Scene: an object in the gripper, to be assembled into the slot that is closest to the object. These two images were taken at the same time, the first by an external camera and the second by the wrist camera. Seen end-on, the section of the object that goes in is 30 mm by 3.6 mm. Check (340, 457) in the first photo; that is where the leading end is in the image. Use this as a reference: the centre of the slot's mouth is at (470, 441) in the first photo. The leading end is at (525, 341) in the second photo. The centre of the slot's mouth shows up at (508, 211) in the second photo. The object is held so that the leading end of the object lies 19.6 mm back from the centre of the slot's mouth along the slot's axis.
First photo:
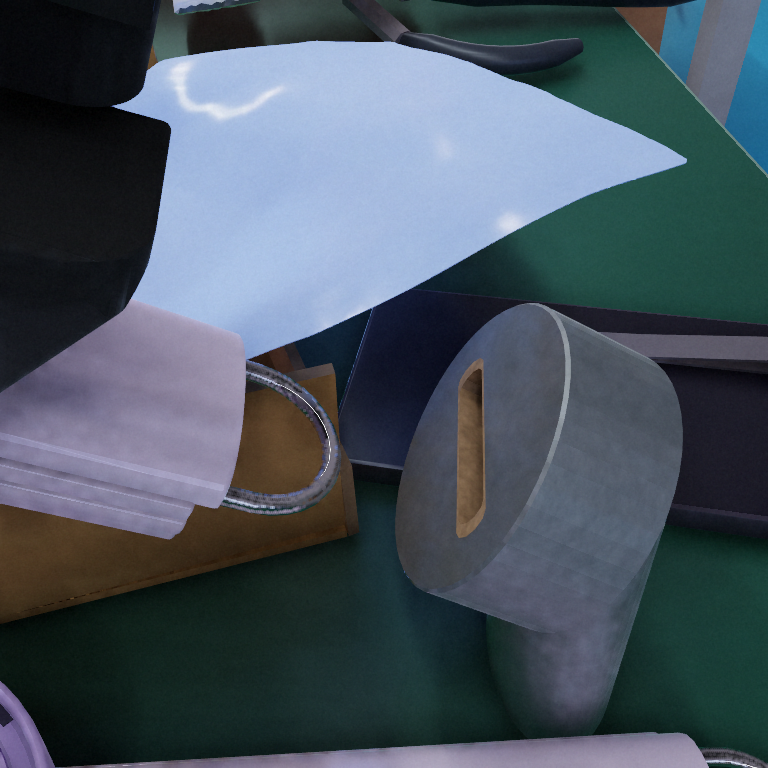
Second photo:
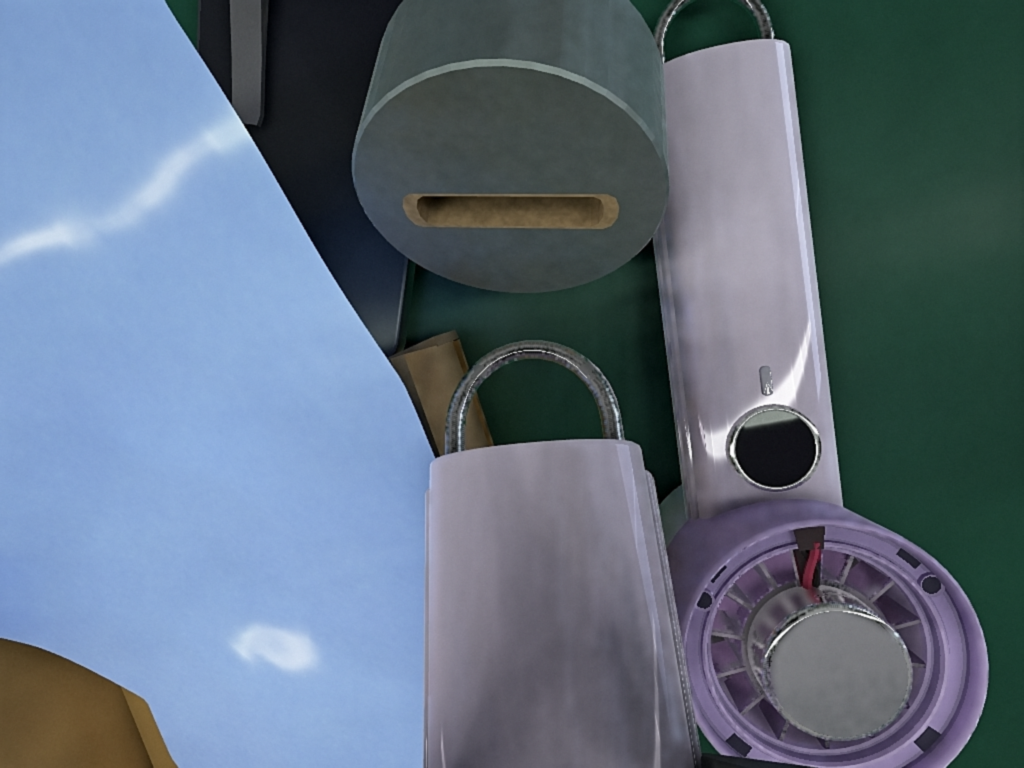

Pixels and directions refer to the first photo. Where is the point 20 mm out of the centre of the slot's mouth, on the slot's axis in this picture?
(374, 400)

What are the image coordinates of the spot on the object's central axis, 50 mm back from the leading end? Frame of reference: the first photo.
(60, 380)

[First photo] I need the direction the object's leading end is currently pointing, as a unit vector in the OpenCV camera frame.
[0.86, 0.28, 0.42]

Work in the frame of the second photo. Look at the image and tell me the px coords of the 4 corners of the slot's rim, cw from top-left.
(412, 196), (605, 196), (601, 226), (423, 224)

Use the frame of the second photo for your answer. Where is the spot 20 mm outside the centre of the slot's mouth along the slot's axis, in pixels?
(498, 307)

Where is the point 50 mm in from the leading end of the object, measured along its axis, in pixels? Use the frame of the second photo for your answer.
(549, 631)

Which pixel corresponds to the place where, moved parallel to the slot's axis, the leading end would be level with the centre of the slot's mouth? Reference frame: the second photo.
(531, 256)

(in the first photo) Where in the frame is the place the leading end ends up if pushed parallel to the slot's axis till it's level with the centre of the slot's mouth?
(431, 493)

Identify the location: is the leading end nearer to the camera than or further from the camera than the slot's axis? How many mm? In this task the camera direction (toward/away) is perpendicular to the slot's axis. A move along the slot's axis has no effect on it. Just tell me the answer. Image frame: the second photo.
Further, 13 mm

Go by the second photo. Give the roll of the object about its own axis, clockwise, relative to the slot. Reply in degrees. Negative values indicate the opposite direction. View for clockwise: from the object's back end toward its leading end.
-1

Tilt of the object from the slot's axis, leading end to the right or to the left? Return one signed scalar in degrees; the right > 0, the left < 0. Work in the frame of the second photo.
-8

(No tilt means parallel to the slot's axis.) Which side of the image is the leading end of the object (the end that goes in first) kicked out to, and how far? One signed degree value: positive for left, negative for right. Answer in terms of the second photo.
8°

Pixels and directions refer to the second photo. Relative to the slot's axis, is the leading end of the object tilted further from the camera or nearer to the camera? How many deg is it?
Further, 2°

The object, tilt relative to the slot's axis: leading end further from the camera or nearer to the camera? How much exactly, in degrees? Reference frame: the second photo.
Further, 2°

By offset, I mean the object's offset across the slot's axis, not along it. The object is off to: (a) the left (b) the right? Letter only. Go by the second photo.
b

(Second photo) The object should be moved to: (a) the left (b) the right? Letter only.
a
